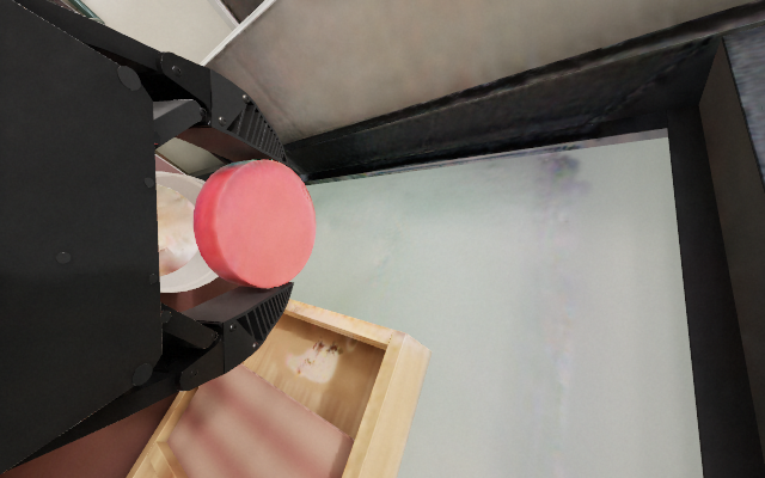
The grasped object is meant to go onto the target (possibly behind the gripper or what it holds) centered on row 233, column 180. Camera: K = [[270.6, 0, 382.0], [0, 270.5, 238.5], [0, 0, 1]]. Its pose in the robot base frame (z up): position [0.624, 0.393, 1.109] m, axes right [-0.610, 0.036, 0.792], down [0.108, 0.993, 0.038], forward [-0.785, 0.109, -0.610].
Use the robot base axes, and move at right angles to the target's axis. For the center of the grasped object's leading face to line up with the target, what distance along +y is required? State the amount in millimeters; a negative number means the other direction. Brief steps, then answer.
Move down in the image ≈ 6.5 mm, along [0.12, 0.99, 0.00]
Move farther from the camera ≈ -31.6 mm, along [-0.99, 0.12, 0.00]
y: 6.5 × 0.99 + -31.6 × 0.12 = 2.6 mm
So: +2.6
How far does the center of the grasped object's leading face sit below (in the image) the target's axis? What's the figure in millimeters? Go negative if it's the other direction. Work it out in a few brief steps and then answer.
Leading end at [256, 224], target at [180, 233]
Gap along the axis ≈ 20.5 mm
Pushed straight on, it lands at [240, 224]
Its miss has a component of 11.0 px up in the image
Scale that way ≈ 1.69 px/mm
Offset = 11.0 / 1.69 = 6.5 mm
So: -6.5
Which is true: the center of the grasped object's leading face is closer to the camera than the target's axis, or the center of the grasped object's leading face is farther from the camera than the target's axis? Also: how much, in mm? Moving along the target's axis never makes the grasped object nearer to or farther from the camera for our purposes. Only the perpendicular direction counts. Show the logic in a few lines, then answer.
Leading end at [256, 224], target at [180, 233]
Gap along the axis ≈ 20.5 mm
Pushed straight on, it lands at [240, 224]
Its miss has a component of 59.3 px farther from the camera
Scale that way ≈ 1.87 px/mm
Offset = 59.3 / 1.87 = 31.7 mm
So: Farther, 31.7 mm
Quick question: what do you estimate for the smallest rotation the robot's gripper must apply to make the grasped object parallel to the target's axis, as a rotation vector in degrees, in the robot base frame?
[0, 14, 0]
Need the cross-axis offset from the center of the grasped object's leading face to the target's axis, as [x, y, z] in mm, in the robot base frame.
[32.2, 2.8, 0.0]
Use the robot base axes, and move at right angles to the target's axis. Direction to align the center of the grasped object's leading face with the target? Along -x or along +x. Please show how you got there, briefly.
Move down in the image ≈ 6.5 mm, along [0.12, 0.99, 0.00]
Move farther from the camera ≈ -31.6 mm, along [-0.99, 0.12, 0.00]
x: 6.5 × 0.12 + -31.6 × -0.99 = 32.1 mm
So: +x
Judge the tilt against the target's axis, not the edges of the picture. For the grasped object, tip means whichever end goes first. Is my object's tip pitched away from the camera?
No.
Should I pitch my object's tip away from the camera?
Yes.
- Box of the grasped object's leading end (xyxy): [193, 161, 299, 286]
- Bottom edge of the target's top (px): [179, 292]
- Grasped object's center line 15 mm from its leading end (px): [276, 224]
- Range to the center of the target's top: 18.4 cm
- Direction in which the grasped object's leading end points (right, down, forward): [-0.91, -0.02, 0.41]
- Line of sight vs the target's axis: 16 deg
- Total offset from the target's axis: 32.3 mm
